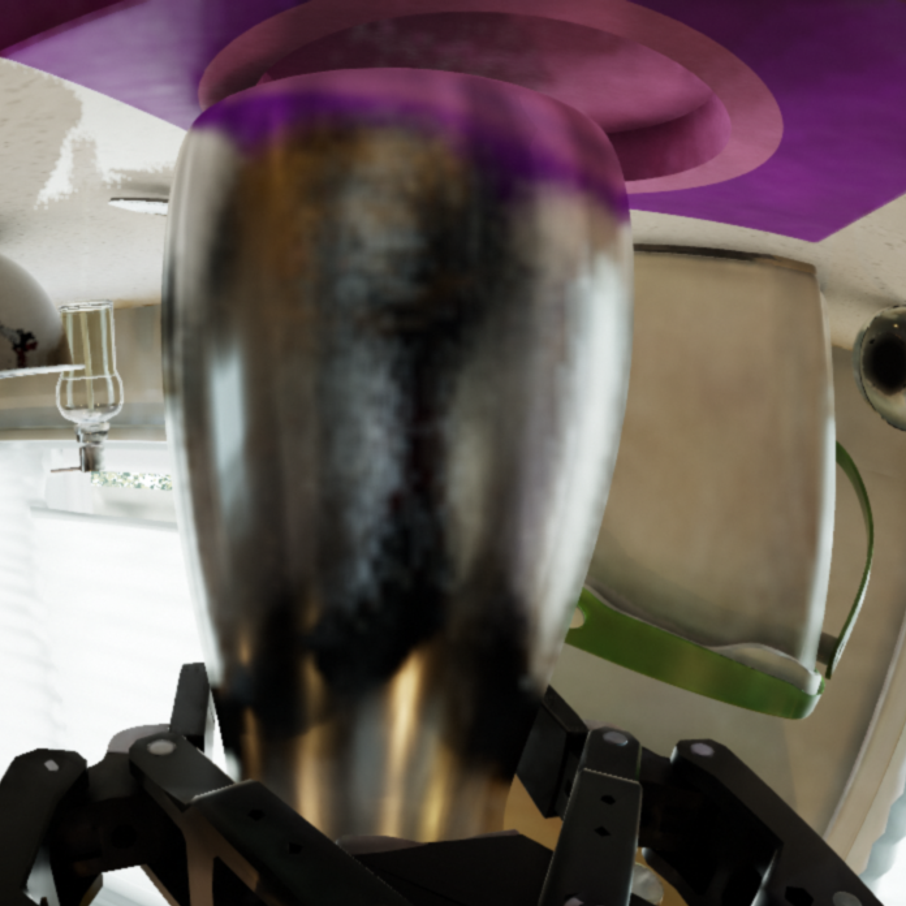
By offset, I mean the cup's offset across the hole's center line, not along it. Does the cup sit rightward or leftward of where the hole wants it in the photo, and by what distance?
Leftward, 17 mm

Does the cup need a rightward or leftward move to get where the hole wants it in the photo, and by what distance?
Rightward, 17 mm

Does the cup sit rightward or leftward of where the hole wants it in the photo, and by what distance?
Leftward, 17 mm

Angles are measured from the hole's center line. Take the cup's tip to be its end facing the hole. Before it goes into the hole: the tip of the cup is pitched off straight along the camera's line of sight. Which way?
Toward the lens

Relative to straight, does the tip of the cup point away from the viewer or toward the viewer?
toward
